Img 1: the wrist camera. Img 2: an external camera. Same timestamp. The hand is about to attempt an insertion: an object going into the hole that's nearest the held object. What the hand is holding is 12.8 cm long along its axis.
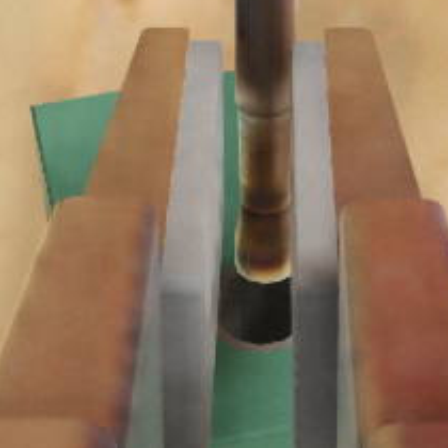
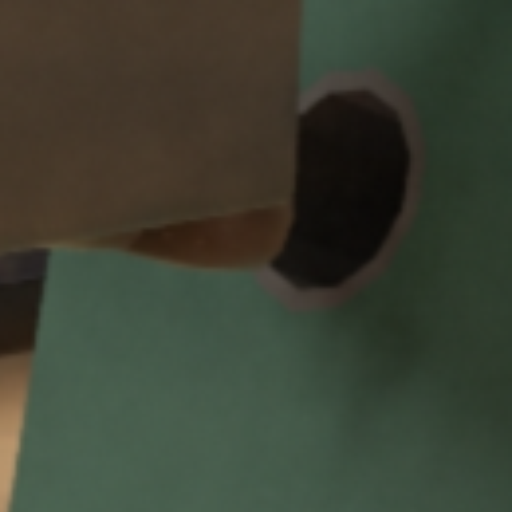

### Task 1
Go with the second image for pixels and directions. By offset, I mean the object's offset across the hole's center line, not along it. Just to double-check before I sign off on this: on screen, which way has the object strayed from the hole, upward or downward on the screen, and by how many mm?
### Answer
Downward, 2.0 mm
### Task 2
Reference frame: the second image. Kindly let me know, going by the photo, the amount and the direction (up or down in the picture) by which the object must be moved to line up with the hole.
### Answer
Up, 2.0 mm
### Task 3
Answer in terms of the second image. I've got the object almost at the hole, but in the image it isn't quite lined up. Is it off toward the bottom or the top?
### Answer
bottom
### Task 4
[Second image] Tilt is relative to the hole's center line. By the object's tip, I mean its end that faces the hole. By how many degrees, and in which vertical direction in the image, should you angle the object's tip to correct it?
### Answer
13° down
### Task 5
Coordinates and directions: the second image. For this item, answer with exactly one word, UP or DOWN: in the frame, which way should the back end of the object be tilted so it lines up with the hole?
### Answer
UP
